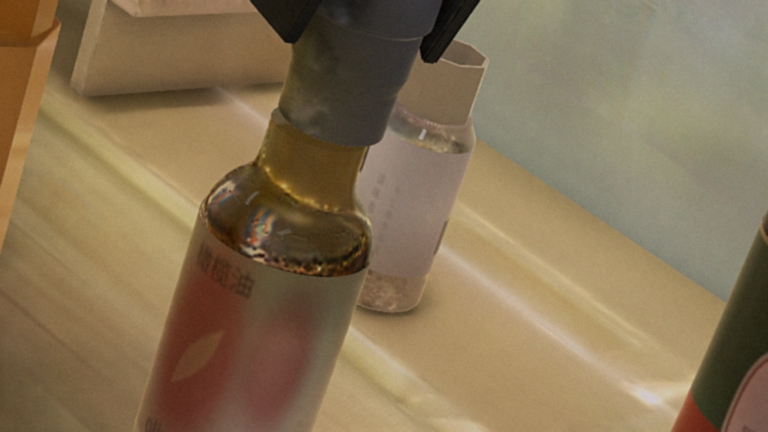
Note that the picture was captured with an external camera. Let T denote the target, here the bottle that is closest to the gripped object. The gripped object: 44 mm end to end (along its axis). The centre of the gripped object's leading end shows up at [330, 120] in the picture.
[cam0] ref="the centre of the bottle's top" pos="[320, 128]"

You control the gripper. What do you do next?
Shift the gripped object 0.19 cm to the left and 0.24 cm further from the camera. Then slide it straight on.
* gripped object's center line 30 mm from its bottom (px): [366, 9]
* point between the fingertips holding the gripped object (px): [382, 20]
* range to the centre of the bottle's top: 55.5 cm
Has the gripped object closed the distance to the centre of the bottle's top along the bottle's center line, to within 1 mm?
no
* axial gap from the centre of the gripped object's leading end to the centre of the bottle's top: 0.36 cm
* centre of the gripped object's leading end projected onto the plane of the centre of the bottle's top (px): [326, 134]
